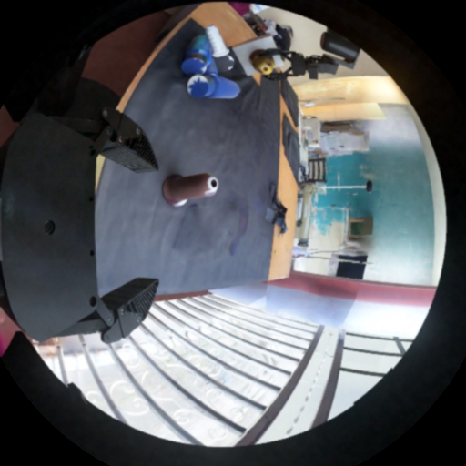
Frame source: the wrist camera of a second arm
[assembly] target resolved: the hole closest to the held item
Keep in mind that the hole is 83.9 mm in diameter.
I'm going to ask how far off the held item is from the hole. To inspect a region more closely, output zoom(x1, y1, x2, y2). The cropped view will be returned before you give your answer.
zoom(210, 10, 310, 110)
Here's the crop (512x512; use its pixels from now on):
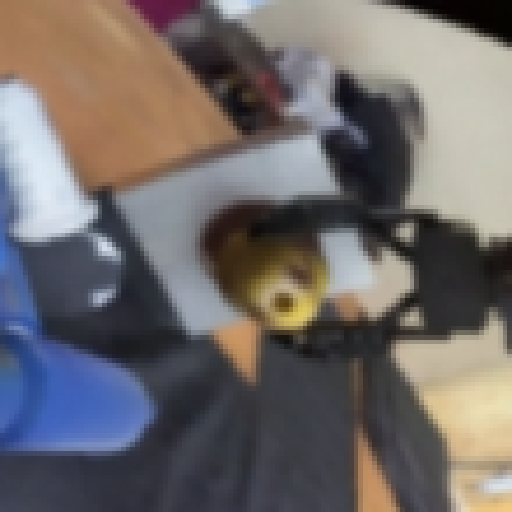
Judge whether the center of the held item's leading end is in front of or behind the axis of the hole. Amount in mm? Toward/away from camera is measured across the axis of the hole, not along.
Hard to tell from this view: somewhere between 1.0 mm in front and 16.0 mm behind. I'd look again from closer, or from another side.
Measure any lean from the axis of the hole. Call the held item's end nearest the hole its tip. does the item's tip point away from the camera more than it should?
yes
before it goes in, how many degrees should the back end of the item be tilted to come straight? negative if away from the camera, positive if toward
-5°
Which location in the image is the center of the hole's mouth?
(260, 250)
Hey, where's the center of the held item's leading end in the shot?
(271, 273)
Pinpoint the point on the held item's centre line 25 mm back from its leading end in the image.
(274, 281)
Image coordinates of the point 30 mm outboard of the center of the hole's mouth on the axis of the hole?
(263, 260)
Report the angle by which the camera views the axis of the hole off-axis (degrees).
18°
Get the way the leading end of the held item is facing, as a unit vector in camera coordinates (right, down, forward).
[0.05, -0.92, 0.39]
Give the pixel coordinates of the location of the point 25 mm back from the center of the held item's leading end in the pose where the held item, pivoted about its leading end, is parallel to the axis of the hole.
(274, 283)
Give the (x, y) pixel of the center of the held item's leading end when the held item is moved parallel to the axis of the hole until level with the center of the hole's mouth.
(267, 261)
